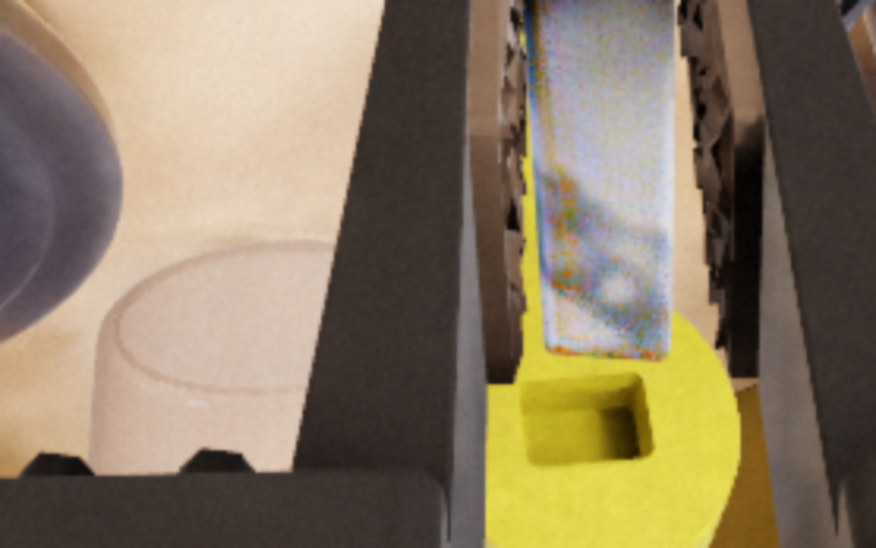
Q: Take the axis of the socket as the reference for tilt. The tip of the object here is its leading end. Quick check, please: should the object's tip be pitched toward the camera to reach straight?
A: No
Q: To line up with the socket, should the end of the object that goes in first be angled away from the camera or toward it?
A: away
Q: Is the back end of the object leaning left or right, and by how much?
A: Left, 8°
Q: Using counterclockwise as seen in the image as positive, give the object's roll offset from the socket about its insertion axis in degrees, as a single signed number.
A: -12
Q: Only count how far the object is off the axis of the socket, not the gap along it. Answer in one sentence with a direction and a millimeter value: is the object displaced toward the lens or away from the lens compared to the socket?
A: It is displaced 1.6 mm toward the lens.
